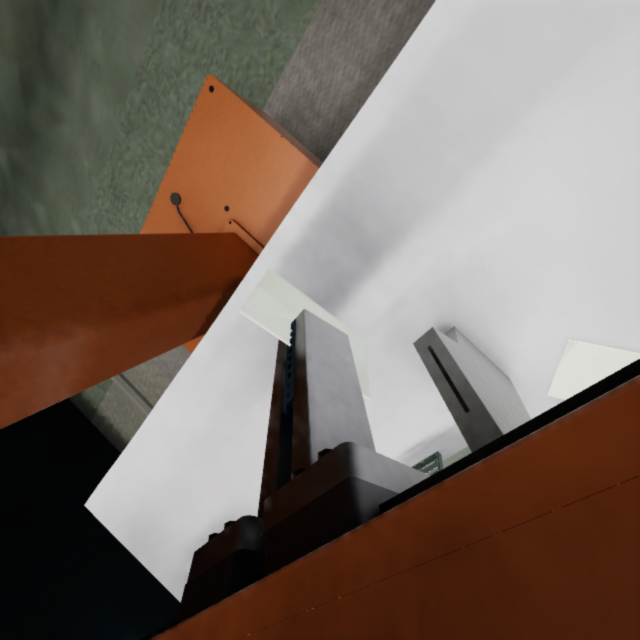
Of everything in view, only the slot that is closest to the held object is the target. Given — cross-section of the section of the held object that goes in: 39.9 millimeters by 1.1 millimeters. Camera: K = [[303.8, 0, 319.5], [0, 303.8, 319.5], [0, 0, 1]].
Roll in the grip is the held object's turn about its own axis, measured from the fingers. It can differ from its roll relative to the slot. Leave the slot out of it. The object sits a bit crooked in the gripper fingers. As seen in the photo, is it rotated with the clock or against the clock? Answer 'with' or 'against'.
with

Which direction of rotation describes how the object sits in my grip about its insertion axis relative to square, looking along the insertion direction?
Clockwise

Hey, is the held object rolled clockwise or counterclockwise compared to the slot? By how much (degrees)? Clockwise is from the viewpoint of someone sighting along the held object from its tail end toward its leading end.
clockwise, 3°

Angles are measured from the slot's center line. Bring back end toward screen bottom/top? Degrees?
Toward screen bottom, 8°

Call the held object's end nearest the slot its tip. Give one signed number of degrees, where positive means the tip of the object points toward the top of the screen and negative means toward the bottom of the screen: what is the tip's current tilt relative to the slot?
-8

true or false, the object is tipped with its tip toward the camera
true

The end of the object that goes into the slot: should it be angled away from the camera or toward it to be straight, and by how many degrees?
Away from the camera, 13°

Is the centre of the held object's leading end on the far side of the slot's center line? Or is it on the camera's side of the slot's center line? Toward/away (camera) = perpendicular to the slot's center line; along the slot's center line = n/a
far side

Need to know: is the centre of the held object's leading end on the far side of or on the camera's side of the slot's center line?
far side

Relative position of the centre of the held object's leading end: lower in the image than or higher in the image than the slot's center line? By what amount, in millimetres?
lower, 14 mm
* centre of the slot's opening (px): [446, 375]
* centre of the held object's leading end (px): [368, 368]
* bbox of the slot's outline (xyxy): [427, 344, 470, 413]
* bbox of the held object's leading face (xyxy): [367, 343, 370, 399]
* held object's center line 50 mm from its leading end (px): [280, 304]
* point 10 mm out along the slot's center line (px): [433, 368]
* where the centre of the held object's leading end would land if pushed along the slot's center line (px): [414, 391]
